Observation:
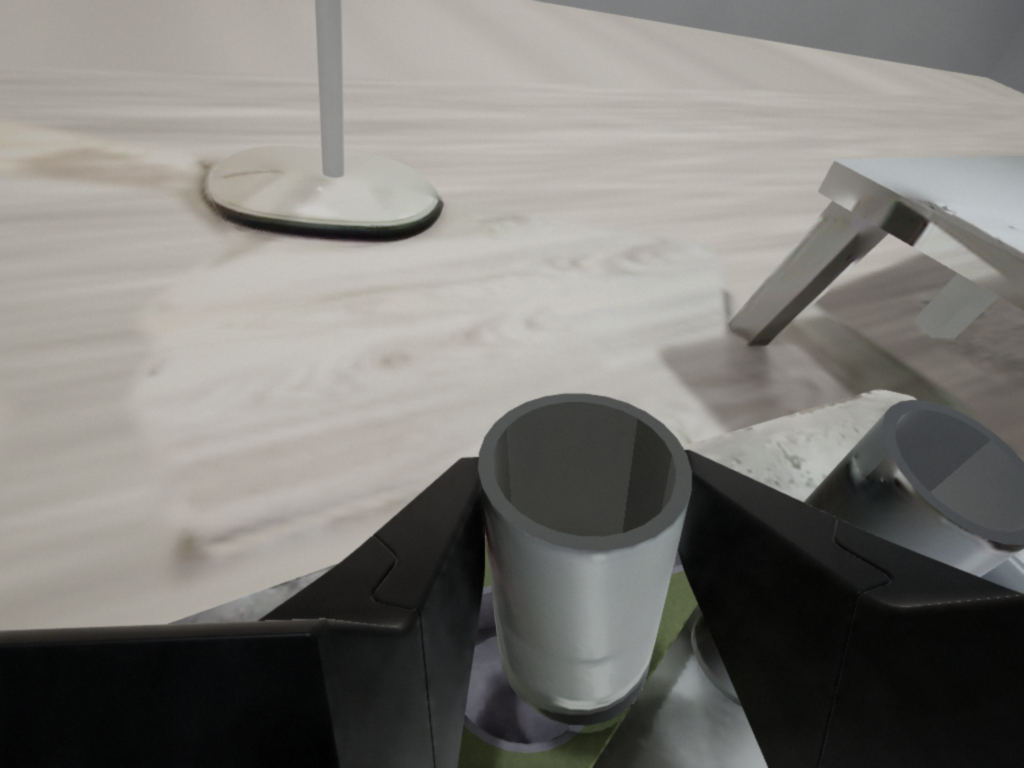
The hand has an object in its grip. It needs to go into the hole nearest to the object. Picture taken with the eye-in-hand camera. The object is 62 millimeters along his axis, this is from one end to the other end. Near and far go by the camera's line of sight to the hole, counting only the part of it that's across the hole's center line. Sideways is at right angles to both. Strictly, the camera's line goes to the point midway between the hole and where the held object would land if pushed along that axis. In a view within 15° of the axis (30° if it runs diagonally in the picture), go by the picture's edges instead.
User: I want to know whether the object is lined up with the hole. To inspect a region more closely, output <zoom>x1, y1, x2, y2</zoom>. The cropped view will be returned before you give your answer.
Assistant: <zoom>300, 268, 800, 768</zoom>
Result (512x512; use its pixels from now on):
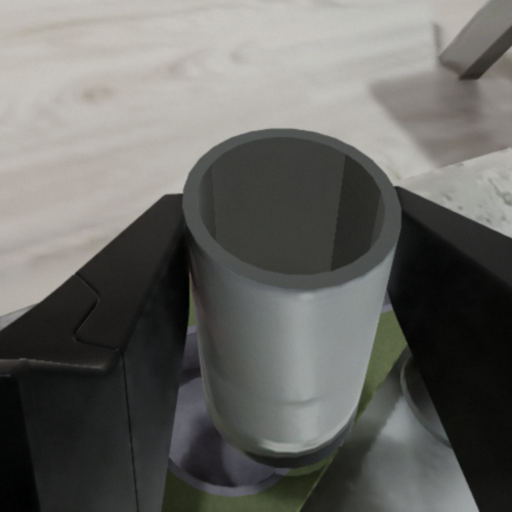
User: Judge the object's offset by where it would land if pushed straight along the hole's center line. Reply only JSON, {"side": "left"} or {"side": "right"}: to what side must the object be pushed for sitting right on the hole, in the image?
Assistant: {"side": "left"}
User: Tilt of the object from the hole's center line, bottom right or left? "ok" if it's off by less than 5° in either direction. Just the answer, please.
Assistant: Right
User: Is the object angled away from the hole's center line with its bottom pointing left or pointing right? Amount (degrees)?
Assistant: Right, 12°
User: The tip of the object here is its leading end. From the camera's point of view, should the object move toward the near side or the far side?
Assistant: Toward the near side.
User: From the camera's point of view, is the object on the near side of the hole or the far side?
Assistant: The far side.
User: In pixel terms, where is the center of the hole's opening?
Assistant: [223, 401]
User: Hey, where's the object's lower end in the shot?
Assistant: [279, 388]
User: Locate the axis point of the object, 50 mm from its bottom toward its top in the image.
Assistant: [286, 247]
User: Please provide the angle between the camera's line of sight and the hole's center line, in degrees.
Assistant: 25°
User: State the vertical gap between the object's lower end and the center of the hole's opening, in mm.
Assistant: 8.1 mm
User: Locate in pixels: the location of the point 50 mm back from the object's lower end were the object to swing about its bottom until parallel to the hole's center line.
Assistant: [348, 258]
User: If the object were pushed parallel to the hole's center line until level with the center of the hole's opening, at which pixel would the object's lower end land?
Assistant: [270, 403]
